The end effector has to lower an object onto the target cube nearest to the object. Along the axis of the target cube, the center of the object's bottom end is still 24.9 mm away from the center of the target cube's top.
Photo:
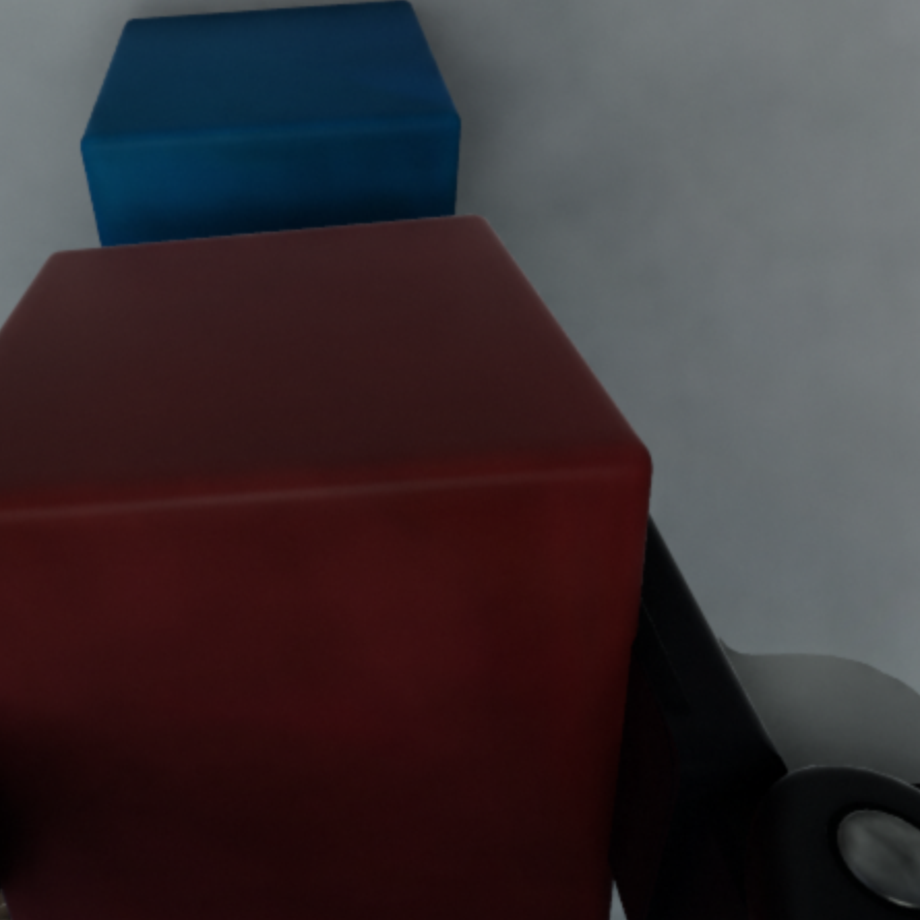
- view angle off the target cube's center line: 35°
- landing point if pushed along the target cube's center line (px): [280, 300]
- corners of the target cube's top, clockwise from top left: [75, 141], [464, 115], [444, 405], [135, 422]

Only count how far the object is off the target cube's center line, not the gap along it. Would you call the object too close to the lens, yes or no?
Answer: No

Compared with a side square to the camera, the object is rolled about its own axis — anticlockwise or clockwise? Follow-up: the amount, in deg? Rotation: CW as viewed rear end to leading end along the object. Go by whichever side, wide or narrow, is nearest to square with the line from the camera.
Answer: anticlockwise, 4°
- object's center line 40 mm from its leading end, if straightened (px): [292, 734]
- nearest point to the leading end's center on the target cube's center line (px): [283, 404]
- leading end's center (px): [283, 418]

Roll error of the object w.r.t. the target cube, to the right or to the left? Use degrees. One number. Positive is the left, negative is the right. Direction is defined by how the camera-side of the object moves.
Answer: 2

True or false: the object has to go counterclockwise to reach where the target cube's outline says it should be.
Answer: False.

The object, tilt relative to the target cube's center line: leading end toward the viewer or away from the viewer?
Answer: away
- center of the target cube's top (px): [279, 287]
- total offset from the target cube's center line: 2.3 mm
